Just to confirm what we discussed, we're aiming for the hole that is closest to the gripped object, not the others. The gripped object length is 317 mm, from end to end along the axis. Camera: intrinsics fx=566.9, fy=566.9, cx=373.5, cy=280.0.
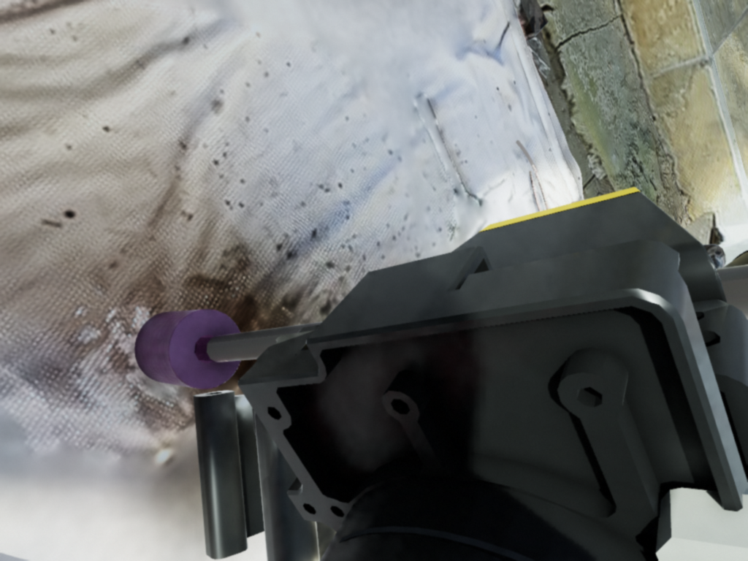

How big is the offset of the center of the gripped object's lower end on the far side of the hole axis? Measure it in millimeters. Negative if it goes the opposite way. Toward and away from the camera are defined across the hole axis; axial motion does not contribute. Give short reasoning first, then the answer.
Leading end at (216, 348), hole at (207, 348)
Gap along the axis ≈ 2.3 mm
Pushed straight in, it lands at (213, 348)
Its miss has a component of 5.9 px away from the camera
Scale that way ≈ 2.07 px/mm
Offset = 5.9 / 2.07 = 2.9 mm
=> 2.9
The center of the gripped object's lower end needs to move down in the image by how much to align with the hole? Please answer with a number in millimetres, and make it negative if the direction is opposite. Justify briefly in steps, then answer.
Leading end at (216, 348), hole at (207, 348)
Gap along the axis ≈ 2.3 mm
Pushed straight in, it lands at (213, 348)
Its miss has a component of 0.3 px up in the image
Scale that way ≈ 2.23 px/mm
Offset = 0.3 / 2.23 = 0.1 mm
=> 0.1
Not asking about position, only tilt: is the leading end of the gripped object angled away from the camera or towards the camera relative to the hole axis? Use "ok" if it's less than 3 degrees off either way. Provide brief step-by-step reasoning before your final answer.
If it were straight, the gripped object would be seen about 26° from end-on
It's seen about 33° from end-on
Its tail end leans 33 - 26 = 7° away from the camera, so its leading end points towards the camera
=> towards
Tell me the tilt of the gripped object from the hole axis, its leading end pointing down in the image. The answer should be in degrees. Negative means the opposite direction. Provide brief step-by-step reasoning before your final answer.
Leading end at (216, 348)
30 mm back along its center line: (256, 345)
If it were straight, that would be at (249, 350)
The difference has a component of 5.5 px up in the image
At about 2.44 px/mm, that's 5.5 / 2.44 = 2.3 mm
Its tail end leans asin(2.3 / 30) = 4° that way, so its leading end points down in the image
=> 4
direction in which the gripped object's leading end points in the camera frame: [-0.74, 0.13, 0.65]
